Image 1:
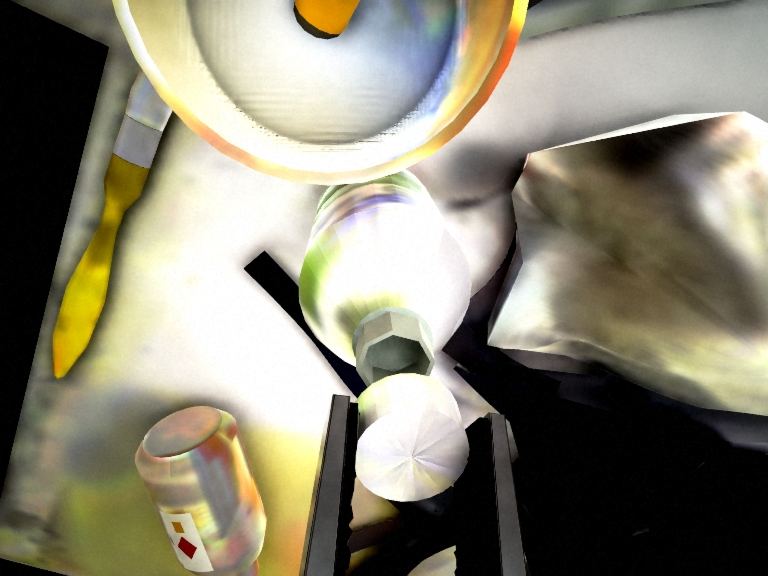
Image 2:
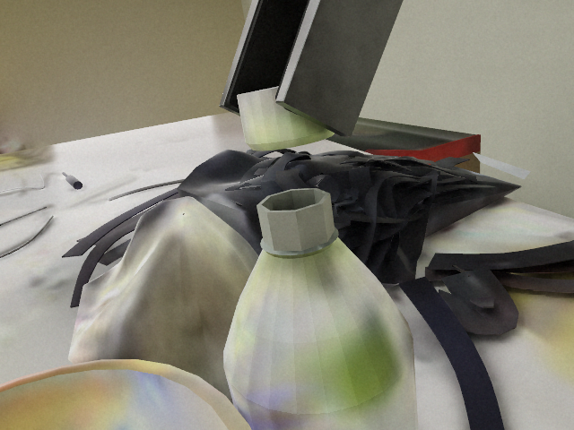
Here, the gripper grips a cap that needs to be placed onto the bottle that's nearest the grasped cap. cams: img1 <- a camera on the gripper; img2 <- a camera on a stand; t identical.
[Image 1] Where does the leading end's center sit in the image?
[403, 414]
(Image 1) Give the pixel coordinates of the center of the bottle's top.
[395, 365]
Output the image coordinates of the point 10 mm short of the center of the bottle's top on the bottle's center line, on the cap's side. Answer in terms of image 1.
[397, 384]
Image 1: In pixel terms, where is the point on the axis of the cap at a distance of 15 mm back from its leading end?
[411, 453]
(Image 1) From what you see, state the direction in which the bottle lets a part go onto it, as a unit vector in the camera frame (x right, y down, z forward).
[-0.04, -0.39, 0.92]
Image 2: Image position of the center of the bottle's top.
[293, 199]
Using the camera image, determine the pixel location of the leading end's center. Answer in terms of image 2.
[292, 140]
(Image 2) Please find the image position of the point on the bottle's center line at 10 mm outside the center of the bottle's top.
[288, 168]
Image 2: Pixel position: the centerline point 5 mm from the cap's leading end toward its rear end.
[289, 124]
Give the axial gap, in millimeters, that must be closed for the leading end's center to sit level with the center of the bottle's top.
18 mm
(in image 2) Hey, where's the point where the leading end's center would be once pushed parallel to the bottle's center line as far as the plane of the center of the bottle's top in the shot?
[300, 194]
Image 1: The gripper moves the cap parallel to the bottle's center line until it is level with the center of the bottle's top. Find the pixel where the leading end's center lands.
[398, 377]
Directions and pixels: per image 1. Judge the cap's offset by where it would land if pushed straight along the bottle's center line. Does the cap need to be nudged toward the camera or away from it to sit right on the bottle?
Toward it
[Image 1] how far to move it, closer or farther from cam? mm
closer, 4 mm
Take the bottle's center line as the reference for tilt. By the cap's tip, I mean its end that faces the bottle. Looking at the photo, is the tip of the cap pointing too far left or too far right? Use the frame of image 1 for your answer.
It's pointing too far left.
